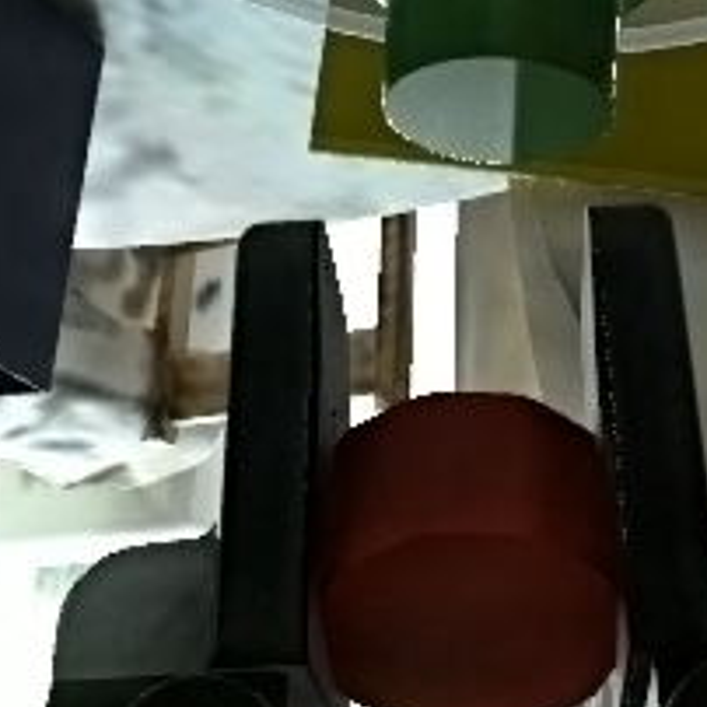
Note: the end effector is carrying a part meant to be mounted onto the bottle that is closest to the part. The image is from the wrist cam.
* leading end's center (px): (466, 494)
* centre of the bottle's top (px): (497, 114)
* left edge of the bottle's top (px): (379, 107)
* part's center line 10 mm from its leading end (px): (469, 592)
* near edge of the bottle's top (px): (501, 56)
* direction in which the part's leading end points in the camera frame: [0.03, -0.60, 0.80]
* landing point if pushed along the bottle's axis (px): (490, 123)

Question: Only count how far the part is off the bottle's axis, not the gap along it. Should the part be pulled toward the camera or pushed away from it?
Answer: pulled

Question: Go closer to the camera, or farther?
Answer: Closer.

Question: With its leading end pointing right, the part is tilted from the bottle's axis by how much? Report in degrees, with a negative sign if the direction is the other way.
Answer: -4

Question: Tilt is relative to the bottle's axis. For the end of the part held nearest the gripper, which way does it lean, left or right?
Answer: right

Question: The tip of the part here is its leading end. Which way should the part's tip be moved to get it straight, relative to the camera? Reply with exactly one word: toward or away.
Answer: toward

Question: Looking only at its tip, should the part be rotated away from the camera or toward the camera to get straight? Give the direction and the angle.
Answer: Toward the camera, 30°
